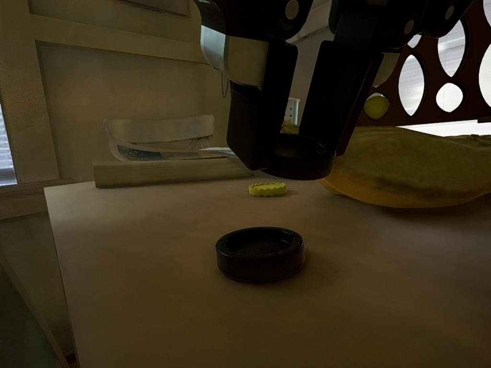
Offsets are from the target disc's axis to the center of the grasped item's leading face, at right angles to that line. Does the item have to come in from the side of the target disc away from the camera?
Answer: Yes
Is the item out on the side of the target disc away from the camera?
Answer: Yes
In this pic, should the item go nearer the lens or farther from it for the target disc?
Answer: Nearer
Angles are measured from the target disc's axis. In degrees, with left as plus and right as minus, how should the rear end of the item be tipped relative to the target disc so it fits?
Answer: +12°
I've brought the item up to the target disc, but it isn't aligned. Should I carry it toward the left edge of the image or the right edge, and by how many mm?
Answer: The left edge, 12.6 mm
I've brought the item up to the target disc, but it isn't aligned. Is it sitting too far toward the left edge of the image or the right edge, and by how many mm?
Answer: The right edge, 12.6 mm
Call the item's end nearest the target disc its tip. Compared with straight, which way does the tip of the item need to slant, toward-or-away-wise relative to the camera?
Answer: Toward the camera
